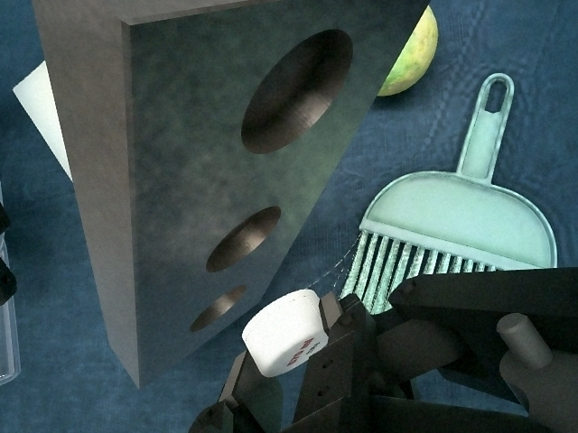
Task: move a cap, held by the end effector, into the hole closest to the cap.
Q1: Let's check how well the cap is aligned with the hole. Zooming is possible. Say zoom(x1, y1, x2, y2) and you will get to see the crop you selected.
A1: zoom(140, 130, 390, 380)
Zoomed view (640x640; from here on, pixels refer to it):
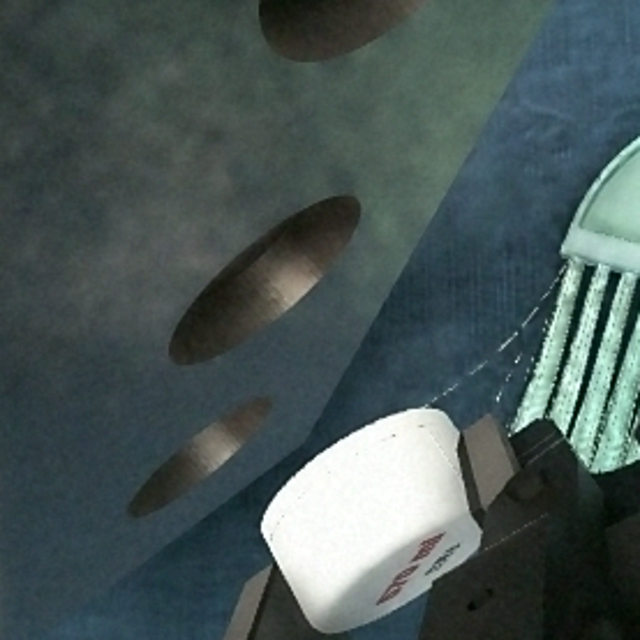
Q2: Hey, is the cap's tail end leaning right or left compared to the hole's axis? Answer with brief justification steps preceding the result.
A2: Leading end at (355, 473)
10 mm back along its center line: (390, 529)
If it were straight, that would be at (399, 525)
The difference has a component of 9.2 px left
At about 6.92 px/mm, that's 9.2 / 6.92 = 1.3 mm
Its tail end leans asin(1.3 / 10) = 7° that way, so its leading end points right
Answer: left
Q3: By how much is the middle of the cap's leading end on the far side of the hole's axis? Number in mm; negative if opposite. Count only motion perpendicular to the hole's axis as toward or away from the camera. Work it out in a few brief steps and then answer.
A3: Leading end at (355, 473), hole at (268, 282)
Gap along the axis ≈ 29.1 mm
Pushed straight in, it lands at (237, 331)
Its miss has a component of 17.4 px away from the camera
Scale that way ≈ 1.9 px/mm
Offset = 17.4 / 1.9 = 9.2 mm
Answer: 9.2
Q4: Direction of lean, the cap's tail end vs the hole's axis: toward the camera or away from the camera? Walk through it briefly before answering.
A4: If it were straight, the cap would be seen about 84° from end-on
It's seen about 70° from end-on
Its tail end leans 84 - 70 = 14° toward the camera, so its leading end points away from the camera
Answer: toward
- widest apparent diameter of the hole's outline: 247 px
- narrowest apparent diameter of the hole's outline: 73 px
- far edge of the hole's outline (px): (288, 309)
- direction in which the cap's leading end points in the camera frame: [-0.51, -0.69, 0.51]
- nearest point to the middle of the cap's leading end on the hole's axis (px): (395, 428)
